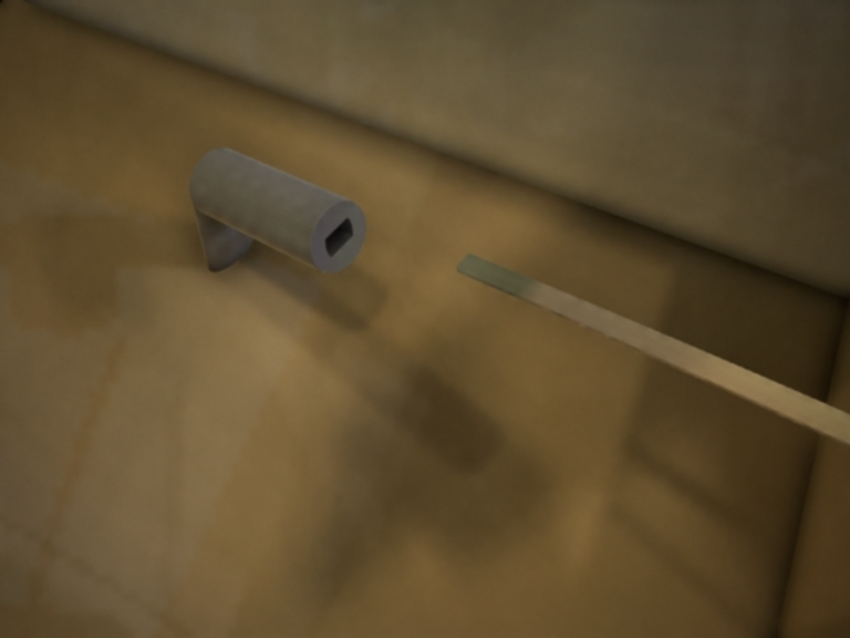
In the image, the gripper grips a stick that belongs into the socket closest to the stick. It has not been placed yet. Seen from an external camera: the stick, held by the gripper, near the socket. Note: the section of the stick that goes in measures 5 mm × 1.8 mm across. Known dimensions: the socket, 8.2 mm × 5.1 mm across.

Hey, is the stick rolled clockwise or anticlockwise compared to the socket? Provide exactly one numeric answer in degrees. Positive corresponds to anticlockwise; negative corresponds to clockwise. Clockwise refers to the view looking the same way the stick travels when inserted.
7

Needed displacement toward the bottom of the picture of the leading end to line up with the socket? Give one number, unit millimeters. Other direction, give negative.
5.8

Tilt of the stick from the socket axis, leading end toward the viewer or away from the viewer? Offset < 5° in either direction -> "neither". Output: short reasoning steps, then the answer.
If it were straight, the stick would be seen about 56° from end-on
It's seen about 48° from end-on
Its back end leans 56 - 48 = 8° toward the viewer, so its leading end points away from the viewer
So: away

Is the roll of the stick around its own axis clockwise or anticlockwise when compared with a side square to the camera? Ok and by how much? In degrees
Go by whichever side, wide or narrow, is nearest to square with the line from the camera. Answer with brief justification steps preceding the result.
Across its leading end, its midline runs from [455, 270] to [469, 254]
Square to the camera, that would run from [458, 272] to [467, 252]
So it's rolled about 24° clockwise
So: 24° clockwise

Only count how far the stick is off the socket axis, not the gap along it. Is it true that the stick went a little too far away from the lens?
Yes

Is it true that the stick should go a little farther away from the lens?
No
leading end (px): [462, 262]
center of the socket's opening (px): [339, 237]
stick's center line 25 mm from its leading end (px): [552, 303]
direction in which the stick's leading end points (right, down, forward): [-0.66, -0.35, 0.67]
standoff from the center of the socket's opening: 26.3 mm
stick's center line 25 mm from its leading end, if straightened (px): [561, 305]
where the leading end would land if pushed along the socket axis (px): [372, 222]
